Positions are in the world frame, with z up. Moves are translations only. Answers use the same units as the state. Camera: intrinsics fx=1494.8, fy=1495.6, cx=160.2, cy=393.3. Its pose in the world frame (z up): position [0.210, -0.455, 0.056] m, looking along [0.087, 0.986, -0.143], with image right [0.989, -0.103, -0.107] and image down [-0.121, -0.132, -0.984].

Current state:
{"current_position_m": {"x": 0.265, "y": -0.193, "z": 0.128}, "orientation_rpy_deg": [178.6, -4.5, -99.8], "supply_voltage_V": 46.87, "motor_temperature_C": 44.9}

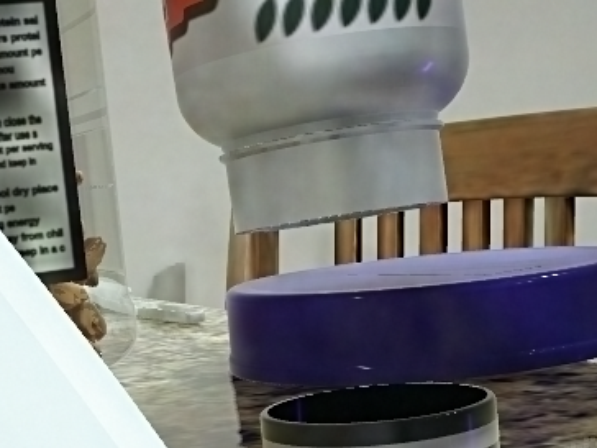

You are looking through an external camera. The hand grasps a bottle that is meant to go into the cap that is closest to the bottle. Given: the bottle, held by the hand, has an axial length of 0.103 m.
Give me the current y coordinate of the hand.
-0.193 m
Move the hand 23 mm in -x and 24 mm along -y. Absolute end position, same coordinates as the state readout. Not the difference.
{"x": 0.242, "y": -0.217, "z": 0.128}
